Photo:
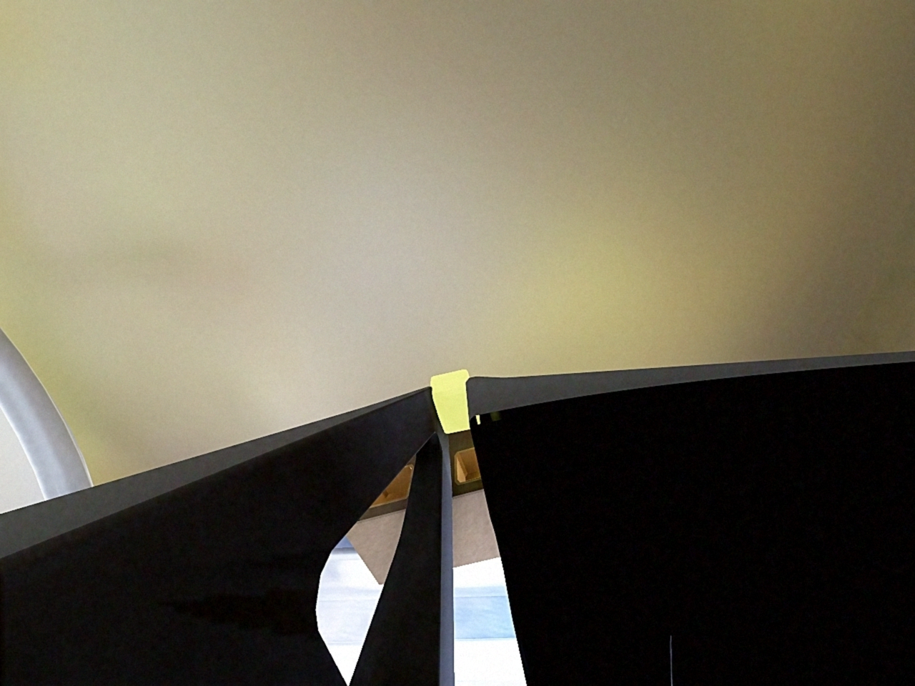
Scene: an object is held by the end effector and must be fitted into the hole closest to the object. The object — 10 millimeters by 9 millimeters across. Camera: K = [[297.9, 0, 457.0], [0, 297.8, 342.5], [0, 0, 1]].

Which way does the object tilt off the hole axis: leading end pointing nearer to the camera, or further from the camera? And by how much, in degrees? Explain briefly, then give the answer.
Leading end at (462, 420)
10 mm back along its center line: (452, 393)
If it were straight, that would be at (450, 390)
The difference has a component of 3.0 px nearer to the camera
At about 1.91 px/mm, that's 3.0 / 1.91 = 1.6 mm
Its tail end leans asin(1.6 / 10) = 9° that way, so its leading end points further from the camera
=> Further, 9°

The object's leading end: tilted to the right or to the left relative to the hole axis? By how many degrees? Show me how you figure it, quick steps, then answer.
Leading end at (462, 420)
10 mm back along its center line: (452, 393)
If it were straight, that would be at (450, 390)
The difference has a component of 0.7 px to the right
At about 3.87 px/mm, that's 0.7 / 3.87 = 0.2 mm
Its tail end leans asin(0.2 / 10) = 1° that way, so its leading end points to the left
=> Left, 1°

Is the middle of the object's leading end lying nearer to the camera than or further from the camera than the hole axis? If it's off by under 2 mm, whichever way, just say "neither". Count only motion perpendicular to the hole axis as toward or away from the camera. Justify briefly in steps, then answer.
Leading end at (462, 420), hole at (477, 462)
Gap along the axis ≈ 11.4 mm
Pushed straight in, it lands at (474, 451)
Its miss has a component of 10.9 px further from the camera
Scale that way ≈ 2.54 px/mm
Offset = 10.9 / 2.54 = 4.3 mm
=> Further

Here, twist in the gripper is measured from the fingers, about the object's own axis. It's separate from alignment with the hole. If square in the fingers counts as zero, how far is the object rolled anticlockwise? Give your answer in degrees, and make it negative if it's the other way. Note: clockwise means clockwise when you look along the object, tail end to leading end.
-2
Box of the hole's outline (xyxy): [456, 443, 501, 483]
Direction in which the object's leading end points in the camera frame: [0.26, 0.83, 0.50]
